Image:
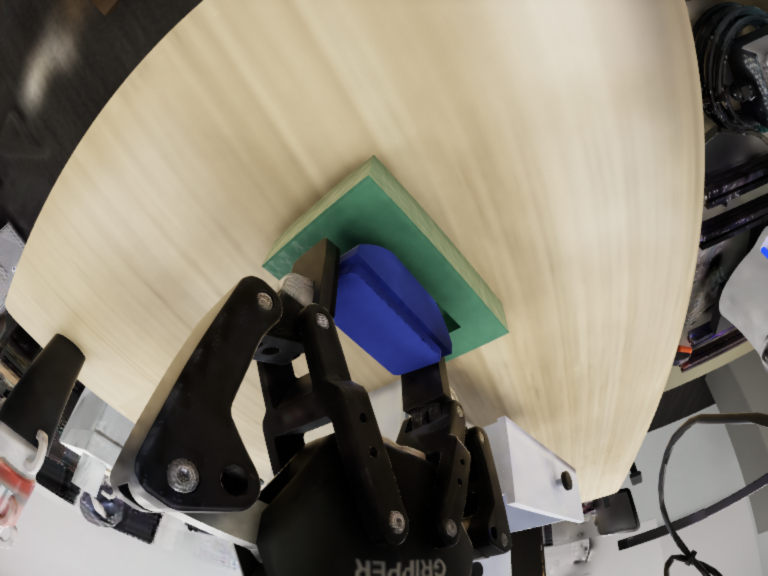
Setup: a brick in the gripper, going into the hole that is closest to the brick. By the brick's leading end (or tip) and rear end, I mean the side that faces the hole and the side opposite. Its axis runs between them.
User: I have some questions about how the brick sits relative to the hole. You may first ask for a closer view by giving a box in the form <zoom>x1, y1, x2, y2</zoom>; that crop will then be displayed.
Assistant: <zoom>220, 120, 530, 430</zoom>
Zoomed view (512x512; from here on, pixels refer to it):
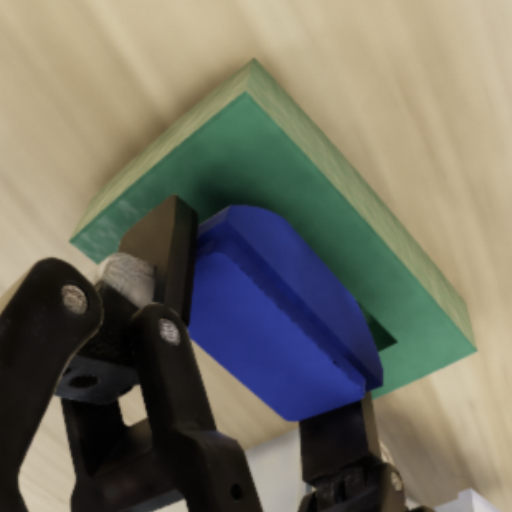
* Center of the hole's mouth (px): (294, 307)
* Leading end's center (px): (274, 284)
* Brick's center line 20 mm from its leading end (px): (262, 337)
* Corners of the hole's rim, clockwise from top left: (177, 267), (263, 208), (398, 342), (316, 381)
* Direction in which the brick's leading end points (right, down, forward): [0.15, -0.65, 0.74]
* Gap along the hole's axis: 4.8 mm
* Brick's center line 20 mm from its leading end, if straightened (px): (269, 337)
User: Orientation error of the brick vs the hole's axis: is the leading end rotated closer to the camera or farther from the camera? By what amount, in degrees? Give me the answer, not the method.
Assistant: Farther, 0.2 degrees
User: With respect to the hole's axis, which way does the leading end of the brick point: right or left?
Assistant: Right
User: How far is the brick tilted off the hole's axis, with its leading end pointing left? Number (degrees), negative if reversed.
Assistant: -4.8
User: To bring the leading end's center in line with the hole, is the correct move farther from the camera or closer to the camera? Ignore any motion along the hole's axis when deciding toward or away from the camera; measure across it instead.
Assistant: Farther
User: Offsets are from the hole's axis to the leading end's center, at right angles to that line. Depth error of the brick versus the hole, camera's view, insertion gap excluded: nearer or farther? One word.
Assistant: nearer
